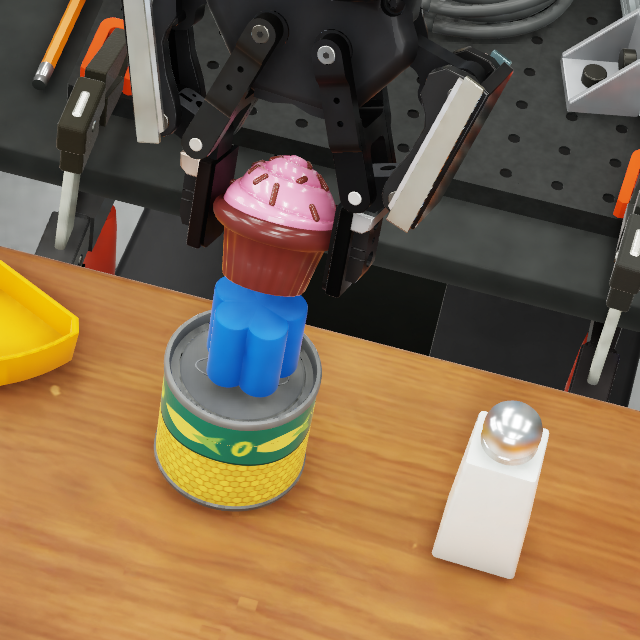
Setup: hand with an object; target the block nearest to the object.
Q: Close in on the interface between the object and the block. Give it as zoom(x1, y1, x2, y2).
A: zoom(130, 70, 450, 390)
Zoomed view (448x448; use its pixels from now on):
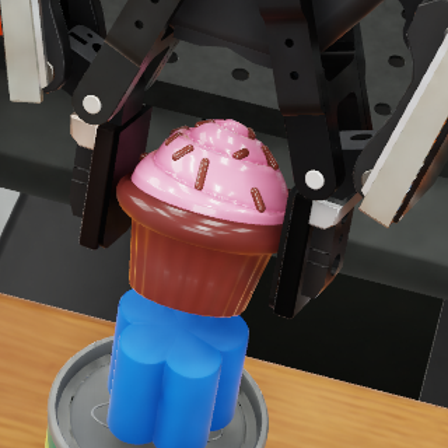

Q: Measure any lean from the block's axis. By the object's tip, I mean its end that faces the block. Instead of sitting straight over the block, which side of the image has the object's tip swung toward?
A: Left

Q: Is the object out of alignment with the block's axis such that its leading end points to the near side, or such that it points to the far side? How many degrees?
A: 32.1° to the near side

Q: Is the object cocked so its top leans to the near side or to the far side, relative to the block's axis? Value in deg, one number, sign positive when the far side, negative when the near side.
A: 32.1
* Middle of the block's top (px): (180, 325)
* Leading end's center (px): (186, 297)
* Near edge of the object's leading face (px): (186, 313)
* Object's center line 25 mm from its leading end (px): (207, 212)
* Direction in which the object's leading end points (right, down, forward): [-0.25, 0.93, 0.26]
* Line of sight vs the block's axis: 42.6°
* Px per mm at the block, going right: 3.6
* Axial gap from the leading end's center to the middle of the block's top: 11.8 mm
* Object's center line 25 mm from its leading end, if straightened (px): (196, 235)
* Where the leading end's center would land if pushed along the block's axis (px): (181, 325)
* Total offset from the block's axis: 0.3 mm
